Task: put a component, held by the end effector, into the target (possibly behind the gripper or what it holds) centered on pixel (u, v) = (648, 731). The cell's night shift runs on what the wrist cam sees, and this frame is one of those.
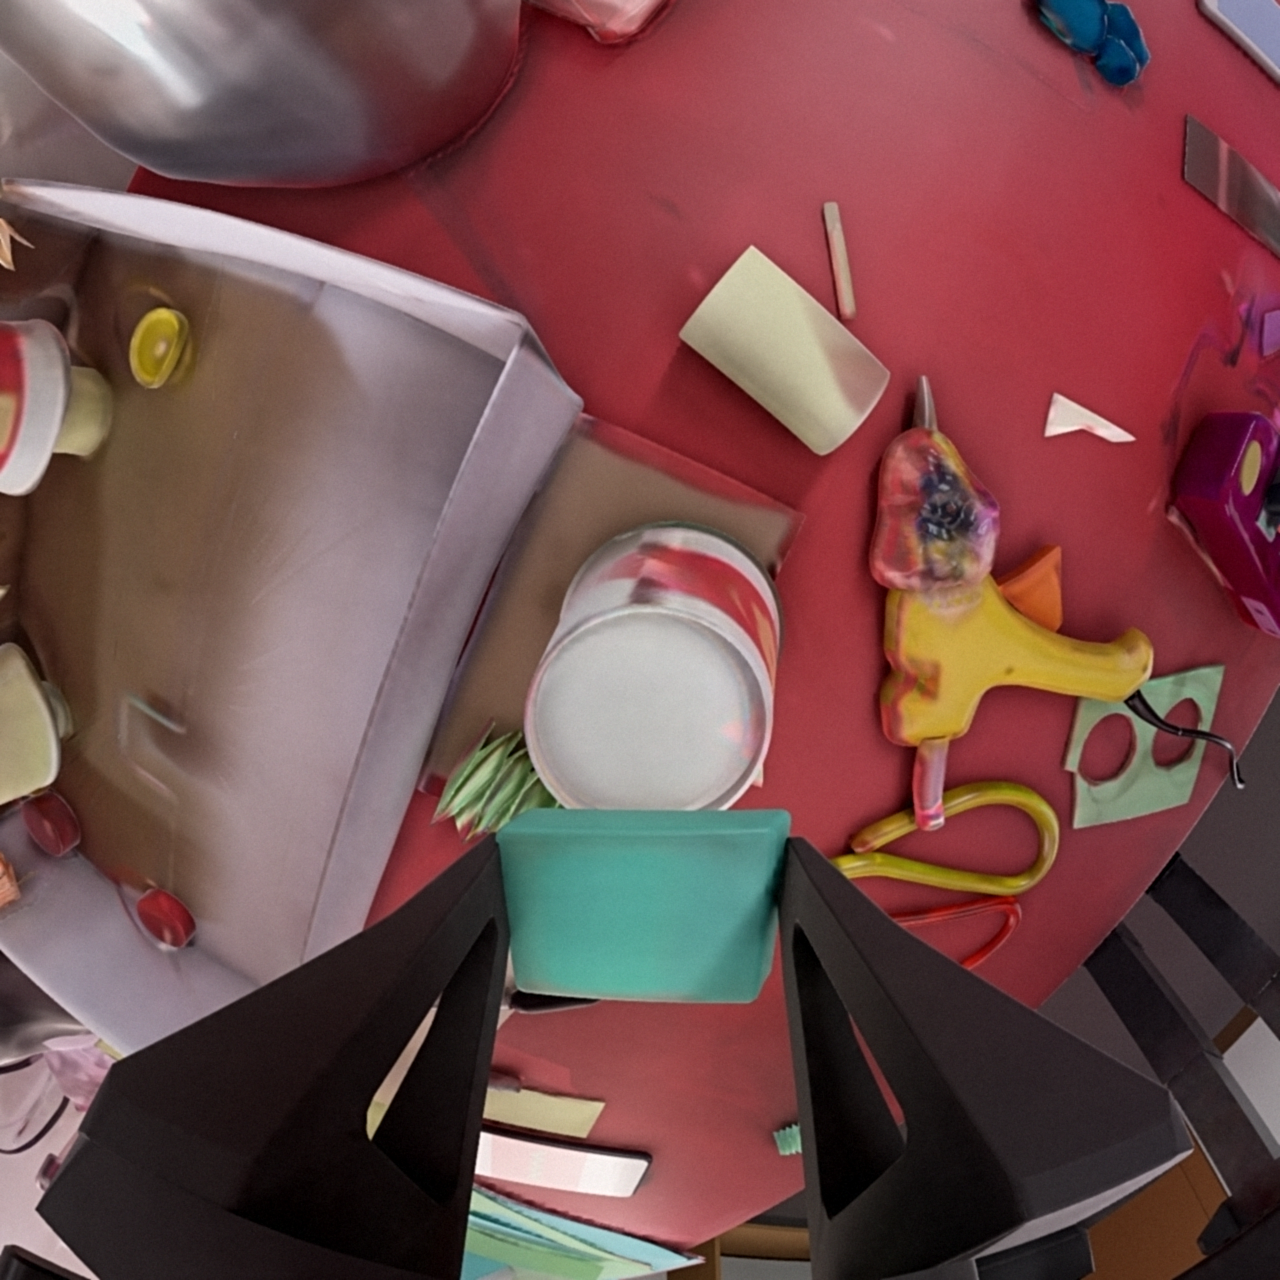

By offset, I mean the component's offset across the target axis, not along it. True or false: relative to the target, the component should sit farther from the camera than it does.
False
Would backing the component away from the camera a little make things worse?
Yes
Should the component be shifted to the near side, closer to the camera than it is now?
Yes
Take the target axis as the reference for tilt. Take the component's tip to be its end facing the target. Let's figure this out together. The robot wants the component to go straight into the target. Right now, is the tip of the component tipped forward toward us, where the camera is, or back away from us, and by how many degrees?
Back away from us, 2 degrees.
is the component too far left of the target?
no
